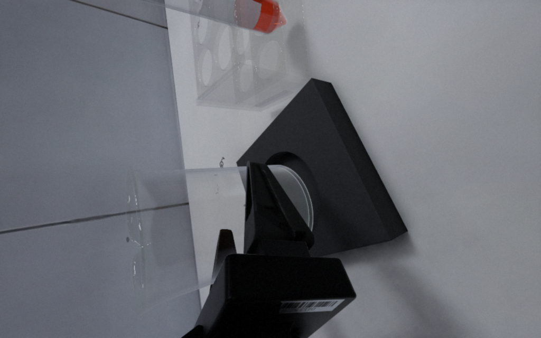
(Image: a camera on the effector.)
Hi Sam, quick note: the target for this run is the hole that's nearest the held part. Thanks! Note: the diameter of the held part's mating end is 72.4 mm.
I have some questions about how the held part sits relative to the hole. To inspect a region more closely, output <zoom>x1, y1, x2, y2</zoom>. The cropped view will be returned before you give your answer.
<zoom>130, 10, 440, 320</zoom>
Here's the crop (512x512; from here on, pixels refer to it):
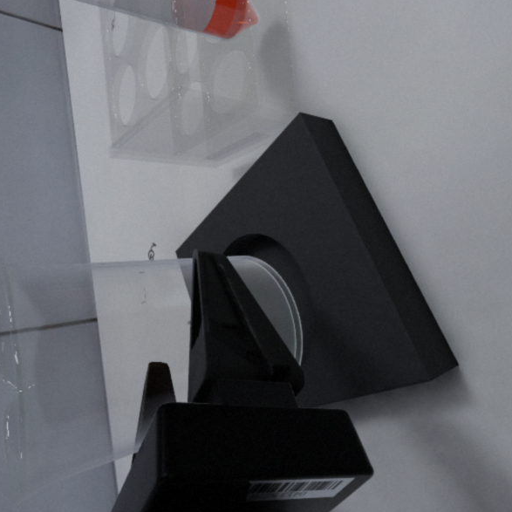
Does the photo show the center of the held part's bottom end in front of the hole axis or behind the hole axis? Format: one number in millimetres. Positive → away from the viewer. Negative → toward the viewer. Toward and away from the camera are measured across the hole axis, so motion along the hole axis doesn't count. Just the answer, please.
-4.1
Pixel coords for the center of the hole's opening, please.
(255, 308)
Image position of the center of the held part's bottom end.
(252, 327)
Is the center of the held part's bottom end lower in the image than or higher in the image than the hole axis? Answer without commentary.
lower
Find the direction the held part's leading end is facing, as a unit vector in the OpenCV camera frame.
[0.80, -0.05, 0.59]
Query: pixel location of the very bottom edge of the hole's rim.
(272, 383)
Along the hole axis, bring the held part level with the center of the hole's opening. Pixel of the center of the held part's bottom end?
(264, 324)
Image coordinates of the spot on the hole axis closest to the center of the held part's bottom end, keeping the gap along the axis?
(243, 310)
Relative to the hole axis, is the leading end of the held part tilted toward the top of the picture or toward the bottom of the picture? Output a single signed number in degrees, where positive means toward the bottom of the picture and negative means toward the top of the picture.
2
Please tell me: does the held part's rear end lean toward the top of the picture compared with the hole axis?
yes
